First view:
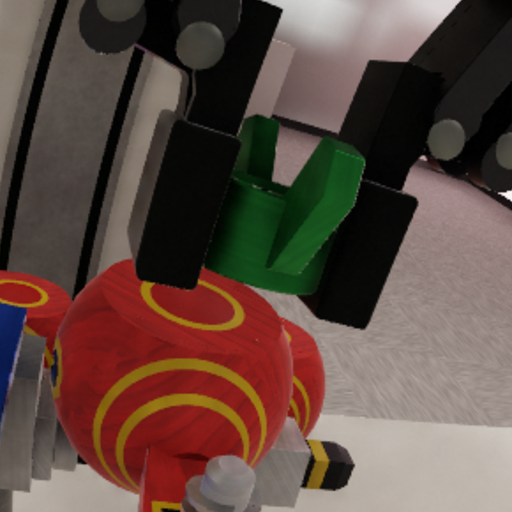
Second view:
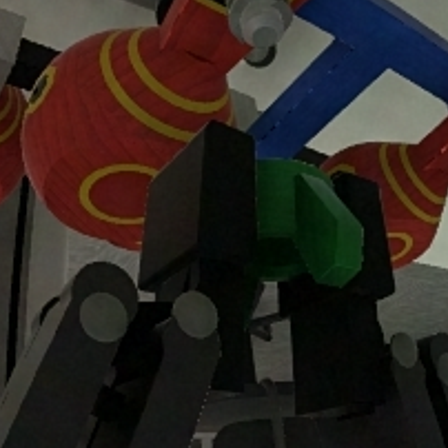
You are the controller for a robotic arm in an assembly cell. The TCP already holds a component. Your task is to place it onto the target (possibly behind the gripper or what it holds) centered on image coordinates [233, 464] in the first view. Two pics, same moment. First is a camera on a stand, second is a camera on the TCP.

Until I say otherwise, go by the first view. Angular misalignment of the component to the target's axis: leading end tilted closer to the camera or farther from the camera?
Closer
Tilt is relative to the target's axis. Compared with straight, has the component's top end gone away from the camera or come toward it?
Away
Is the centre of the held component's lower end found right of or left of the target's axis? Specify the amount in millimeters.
Left, 5 mm
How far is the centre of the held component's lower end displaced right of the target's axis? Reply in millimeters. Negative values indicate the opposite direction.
-5
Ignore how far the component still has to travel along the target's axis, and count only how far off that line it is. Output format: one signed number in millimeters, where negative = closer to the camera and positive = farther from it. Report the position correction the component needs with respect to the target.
-6
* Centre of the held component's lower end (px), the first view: [250, 271]
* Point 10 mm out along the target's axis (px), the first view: [250, 402]
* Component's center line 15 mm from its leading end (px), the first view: [288, 157]
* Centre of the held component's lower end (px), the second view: [271, 189]
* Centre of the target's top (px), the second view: [264, 37]
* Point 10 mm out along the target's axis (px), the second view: [273, 80]
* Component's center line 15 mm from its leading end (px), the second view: [274, 286]
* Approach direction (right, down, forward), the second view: [-0.12, -0.82, 0.56]
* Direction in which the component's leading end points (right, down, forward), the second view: [-0.01, -0.87, 0.50]
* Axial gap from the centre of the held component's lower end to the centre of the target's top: 25 mm
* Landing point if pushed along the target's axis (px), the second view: [251, 72]
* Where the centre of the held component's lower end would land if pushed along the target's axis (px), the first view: [206, 429]
